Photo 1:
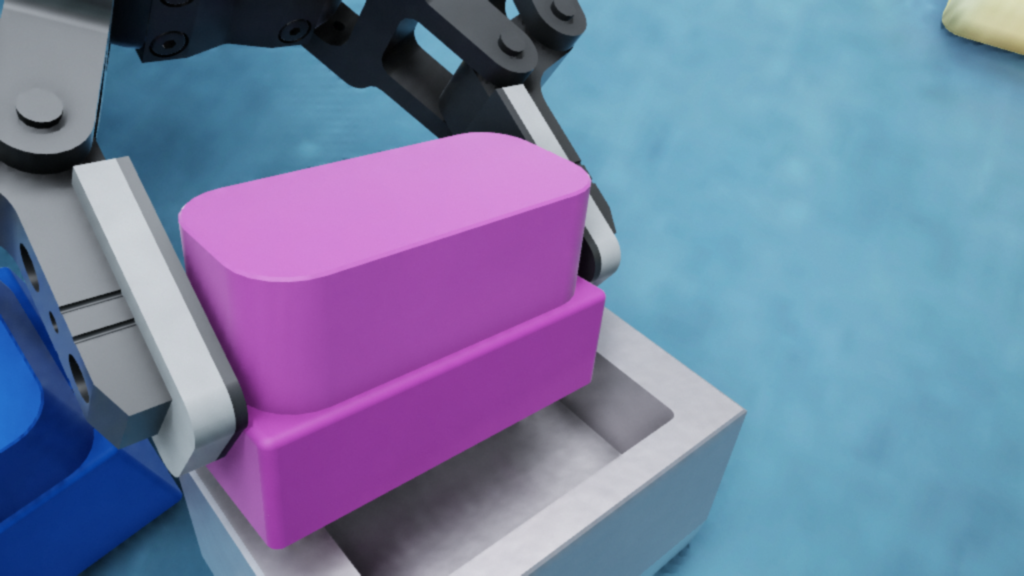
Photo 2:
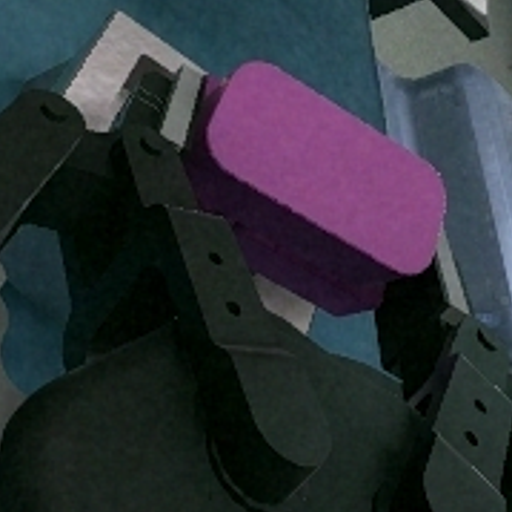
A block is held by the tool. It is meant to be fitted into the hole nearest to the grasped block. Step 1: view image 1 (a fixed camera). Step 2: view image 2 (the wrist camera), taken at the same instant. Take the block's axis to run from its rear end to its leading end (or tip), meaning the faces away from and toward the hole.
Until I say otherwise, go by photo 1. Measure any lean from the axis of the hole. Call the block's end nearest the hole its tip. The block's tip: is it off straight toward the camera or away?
Toward, by 7°.

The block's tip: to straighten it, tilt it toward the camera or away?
Away, by 7°.

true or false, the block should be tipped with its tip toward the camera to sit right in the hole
false

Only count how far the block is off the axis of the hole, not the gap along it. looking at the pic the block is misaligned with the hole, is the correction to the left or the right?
to the right

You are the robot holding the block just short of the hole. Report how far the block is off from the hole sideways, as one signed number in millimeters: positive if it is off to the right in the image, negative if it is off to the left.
-16 mm

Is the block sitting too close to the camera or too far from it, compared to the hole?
Too close

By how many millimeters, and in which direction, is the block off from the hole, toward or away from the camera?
1 mm toward the camera
